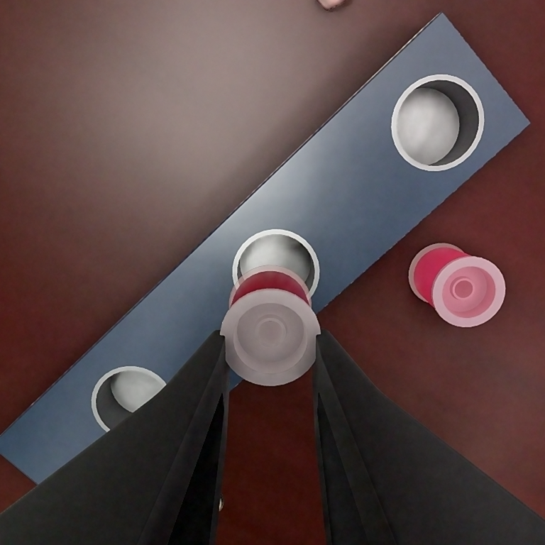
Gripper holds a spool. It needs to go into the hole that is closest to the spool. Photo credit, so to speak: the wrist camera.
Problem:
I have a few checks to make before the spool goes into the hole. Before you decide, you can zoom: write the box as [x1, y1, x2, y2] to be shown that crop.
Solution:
[160, 210, 360, 410]
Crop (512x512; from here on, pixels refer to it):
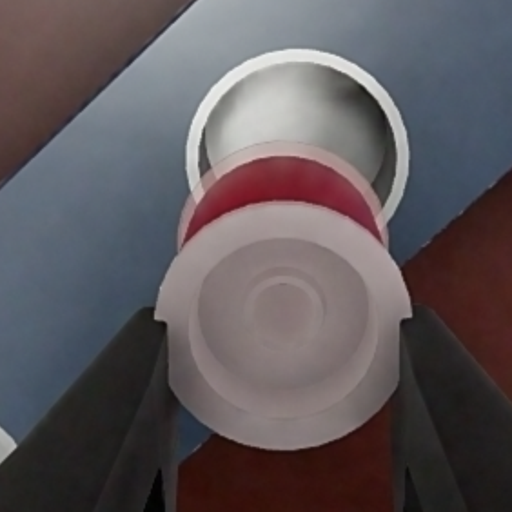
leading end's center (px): [282, 241]
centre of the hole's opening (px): [297, 160]
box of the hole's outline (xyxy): [198, 61, 397, 255]
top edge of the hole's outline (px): [297, 61]
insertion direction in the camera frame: [-0.01, -0.21, 0.98]
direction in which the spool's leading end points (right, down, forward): [-0.01, -0.22, 0.98]
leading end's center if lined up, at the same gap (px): [300, 210]
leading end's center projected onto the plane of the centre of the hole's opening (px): [282, 186]
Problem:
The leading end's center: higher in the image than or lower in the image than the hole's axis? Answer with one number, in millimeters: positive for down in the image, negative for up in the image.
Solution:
3
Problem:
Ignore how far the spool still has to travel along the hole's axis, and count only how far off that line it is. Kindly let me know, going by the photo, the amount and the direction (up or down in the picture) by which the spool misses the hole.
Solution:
Down, 3 mm
